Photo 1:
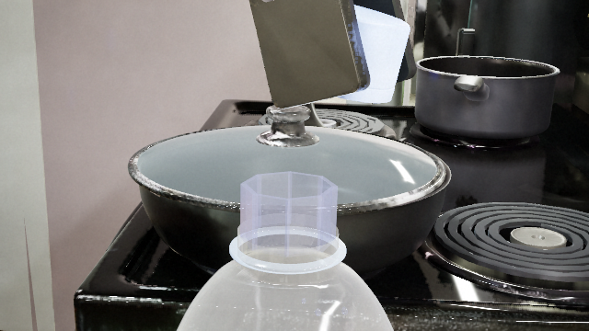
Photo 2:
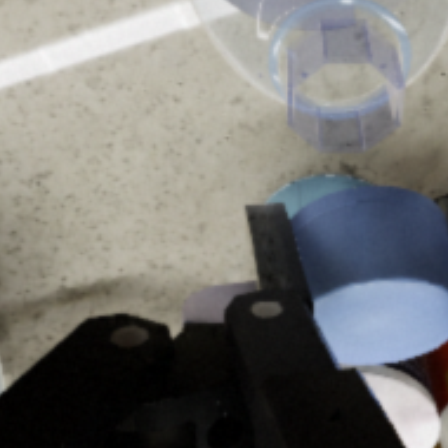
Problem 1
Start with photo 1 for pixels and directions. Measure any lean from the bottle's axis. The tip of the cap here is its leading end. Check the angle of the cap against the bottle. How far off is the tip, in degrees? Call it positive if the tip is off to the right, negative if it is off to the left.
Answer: -13°
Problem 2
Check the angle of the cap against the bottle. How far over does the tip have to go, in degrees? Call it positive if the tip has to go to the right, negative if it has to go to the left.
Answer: +13°
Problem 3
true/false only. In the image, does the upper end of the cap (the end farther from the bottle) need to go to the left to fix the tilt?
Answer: true
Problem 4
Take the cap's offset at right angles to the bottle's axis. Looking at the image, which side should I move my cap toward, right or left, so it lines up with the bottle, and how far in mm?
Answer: Left, 10 mm
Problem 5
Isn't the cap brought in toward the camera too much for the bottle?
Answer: Yes
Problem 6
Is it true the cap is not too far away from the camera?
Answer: Yes
